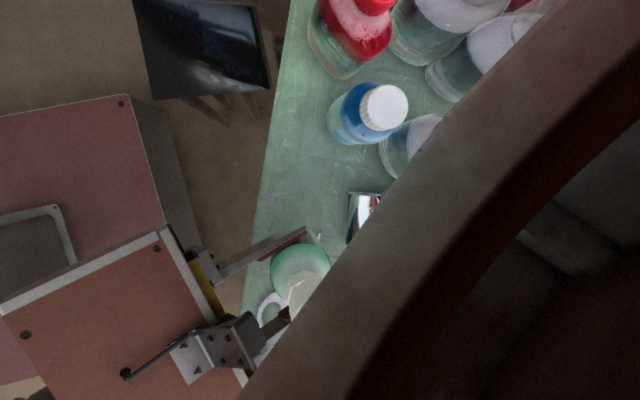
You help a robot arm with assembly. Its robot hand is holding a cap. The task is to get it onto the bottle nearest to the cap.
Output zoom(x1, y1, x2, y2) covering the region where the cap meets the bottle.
zoom(250, 230, 360, 340)
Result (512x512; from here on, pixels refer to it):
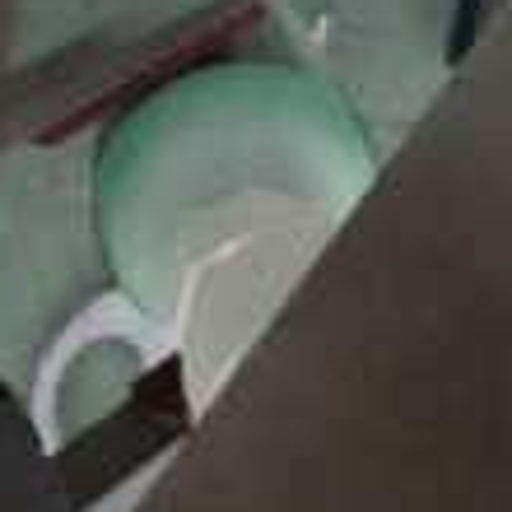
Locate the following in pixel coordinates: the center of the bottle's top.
(268, 321)
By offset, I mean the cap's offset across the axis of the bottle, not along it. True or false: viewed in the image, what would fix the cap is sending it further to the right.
False
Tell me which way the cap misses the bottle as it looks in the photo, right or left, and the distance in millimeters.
Right, 4.2 millimeters
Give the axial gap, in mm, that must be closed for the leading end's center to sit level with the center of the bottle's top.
17.0 mm
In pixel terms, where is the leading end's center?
(309, 345)
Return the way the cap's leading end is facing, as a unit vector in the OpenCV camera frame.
[-0.12, -0.06, 0.99]
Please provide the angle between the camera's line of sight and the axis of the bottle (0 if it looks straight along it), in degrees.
24.1°
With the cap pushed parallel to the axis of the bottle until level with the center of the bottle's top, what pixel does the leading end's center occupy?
(293, 290)
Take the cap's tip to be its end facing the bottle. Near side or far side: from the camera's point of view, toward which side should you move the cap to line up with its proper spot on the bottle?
Far side
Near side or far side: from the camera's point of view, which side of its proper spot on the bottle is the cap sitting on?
Near side
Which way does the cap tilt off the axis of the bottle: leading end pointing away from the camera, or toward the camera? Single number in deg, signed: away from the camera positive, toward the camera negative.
+3.9
